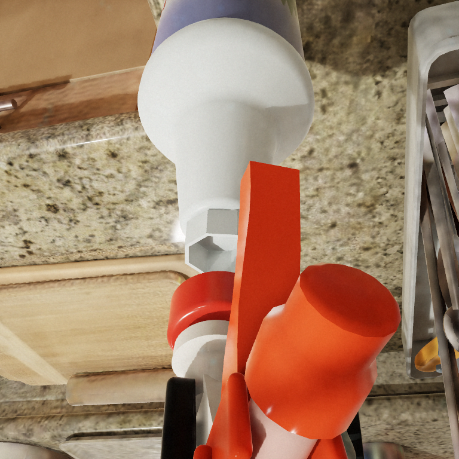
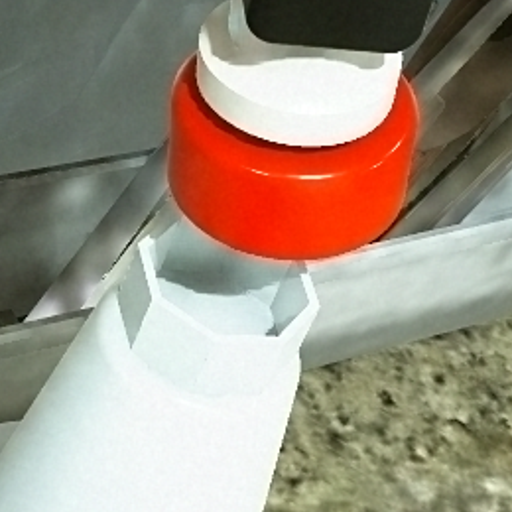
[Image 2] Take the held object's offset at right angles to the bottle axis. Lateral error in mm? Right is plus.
1.5 mm
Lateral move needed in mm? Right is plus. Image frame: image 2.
-1.5 mm
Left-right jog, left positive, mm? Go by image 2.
1.5 mm
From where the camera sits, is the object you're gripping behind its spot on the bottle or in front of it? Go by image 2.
Behind
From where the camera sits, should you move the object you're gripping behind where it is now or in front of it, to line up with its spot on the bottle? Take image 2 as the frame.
In front
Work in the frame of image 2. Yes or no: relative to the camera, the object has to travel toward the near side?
Yes
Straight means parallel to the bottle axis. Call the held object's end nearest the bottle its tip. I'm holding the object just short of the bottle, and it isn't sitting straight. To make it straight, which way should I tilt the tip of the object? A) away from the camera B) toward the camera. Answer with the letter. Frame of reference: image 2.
B
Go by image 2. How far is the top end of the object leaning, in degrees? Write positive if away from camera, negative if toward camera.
-6°
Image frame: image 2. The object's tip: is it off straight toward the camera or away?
Away, by 6°.
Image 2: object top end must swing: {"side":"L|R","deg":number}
{"side":"R","deg":13}
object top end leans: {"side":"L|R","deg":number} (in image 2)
{"side":"L","deg":13}
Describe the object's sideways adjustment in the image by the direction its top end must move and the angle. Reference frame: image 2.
Right, 13°
